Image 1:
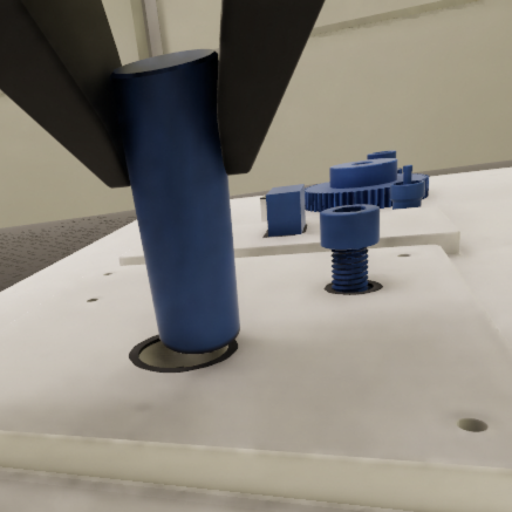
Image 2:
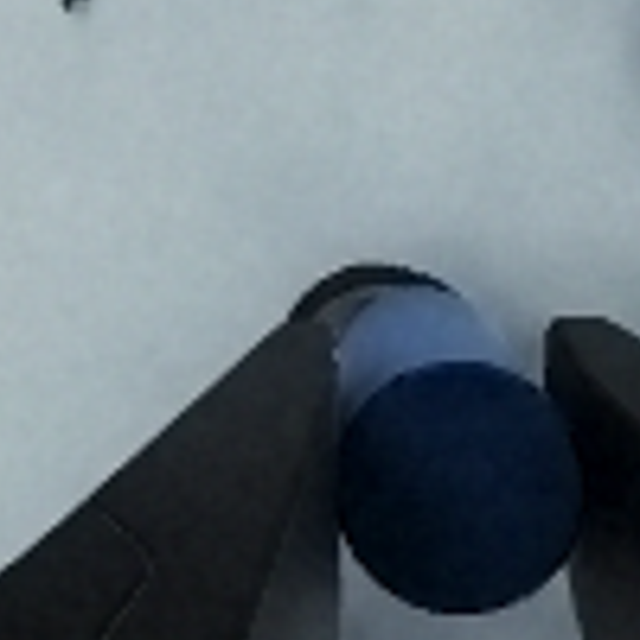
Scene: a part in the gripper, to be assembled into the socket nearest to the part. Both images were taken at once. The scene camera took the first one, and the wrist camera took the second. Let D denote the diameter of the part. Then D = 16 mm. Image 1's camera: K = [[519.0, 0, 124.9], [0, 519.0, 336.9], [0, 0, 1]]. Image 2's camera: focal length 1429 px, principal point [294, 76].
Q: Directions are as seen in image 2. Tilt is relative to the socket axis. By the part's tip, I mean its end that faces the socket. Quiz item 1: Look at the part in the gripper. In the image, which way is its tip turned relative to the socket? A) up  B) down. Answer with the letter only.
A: A

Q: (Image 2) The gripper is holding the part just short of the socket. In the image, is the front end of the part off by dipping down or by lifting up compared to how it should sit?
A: up

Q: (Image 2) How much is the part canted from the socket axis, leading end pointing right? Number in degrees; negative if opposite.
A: -1

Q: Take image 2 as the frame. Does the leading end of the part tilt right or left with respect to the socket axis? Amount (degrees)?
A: 1° left
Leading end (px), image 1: [199, 331]
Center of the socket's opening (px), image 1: [182, 348]
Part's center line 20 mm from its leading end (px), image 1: [186, 239]
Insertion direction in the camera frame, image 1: [0.16, 0.93, 0.34]
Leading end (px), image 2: [420, 368]
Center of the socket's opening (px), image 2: [382, 375]
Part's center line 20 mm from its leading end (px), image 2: [433, 406]
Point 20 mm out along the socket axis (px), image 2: [382, 355]
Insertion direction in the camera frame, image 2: [0.06, 0.29, 0.96]
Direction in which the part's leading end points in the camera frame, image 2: [0.04, 0.05, 1.00]
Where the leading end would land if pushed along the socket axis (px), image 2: [419, 371]
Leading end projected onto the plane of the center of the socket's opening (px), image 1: [201, 347]

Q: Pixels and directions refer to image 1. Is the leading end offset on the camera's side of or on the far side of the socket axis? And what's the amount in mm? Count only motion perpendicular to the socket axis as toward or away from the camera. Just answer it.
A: 0.3 mm to the camera's side
